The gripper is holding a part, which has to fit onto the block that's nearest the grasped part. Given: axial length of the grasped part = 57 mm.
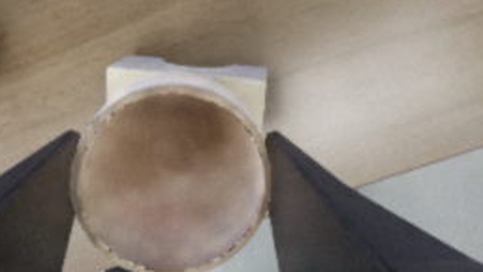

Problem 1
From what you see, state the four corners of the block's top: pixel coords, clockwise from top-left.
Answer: x=105, y=66, x=267, y=80, x=260, y=156, x=105, y=139

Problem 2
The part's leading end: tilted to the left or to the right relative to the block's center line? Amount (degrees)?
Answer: Left, 10.9°

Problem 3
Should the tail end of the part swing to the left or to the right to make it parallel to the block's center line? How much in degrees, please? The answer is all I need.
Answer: Left, 10.9°

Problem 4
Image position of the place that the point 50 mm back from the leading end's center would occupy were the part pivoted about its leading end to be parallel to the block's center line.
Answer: x=135, y=190

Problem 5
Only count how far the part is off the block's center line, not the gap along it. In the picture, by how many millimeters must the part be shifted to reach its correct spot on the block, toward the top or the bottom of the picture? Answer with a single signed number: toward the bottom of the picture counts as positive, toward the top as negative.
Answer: -2.9 mm

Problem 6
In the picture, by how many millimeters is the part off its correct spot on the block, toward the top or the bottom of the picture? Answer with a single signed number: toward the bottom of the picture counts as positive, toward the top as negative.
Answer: +2.9 mm

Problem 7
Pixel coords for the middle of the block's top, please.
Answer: x=182, y=111

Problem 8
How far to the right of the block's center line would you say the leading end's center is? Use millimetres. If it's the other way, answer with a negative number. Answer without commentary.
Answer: 0.6

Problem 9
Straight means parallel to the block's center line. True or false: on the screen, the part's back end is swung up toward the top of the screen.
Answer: True

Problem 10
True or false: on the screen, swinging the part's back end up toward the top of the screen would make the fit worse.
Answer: True

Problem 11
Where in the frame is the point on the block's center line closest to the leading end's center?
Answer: x=177, y=118

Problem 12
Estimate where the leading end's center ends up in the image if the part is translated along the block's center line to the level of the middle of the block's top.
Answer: x=184, y=118

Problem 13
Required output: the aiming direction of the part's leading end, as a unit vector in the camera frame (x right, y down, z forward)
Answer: [-0.05, -0.12, 0.99]

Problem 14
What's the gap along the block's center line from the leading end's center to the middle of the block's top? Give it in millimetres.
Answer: 9.9 mm

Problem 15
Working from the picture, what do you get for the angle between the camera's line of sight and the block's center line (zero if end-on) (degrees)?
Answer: 20.3°

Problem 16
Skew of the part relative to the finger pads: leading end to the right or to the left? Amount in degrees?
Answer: Right, 0.7°

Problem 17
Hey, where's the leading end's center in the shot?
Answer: x=178, y=126
